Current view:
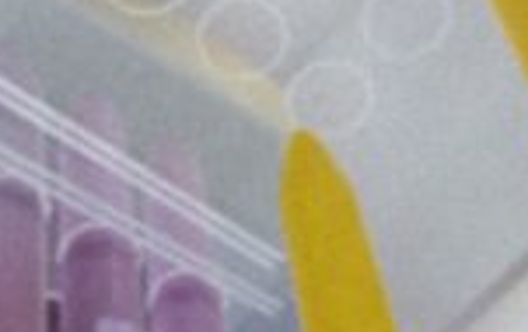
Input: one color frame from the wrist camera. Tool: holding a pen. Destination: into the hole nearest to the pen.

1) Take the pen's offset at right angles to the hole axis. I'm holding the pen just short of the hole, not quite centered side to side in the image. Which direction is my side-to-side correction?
Rightward.
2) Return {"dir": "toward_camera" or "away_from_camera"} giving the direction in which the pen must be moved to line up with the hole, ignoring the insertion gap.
{"dir": "toward_camera"}
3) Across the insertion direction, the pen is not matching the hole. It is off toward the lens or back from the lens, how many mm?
Back from the lens, 1.6 mm.
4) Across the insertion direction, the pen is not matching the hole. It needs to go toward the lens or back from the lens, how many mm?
Toward the lens, 1.6 mm.
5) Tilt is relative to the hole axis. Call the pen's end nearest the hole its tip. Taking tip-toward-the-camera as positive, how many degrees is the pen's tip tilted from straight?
10 degrees
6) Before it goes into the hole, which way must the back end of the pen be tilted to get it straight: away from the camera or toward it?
The back end must be tilted 10° toward the camera.
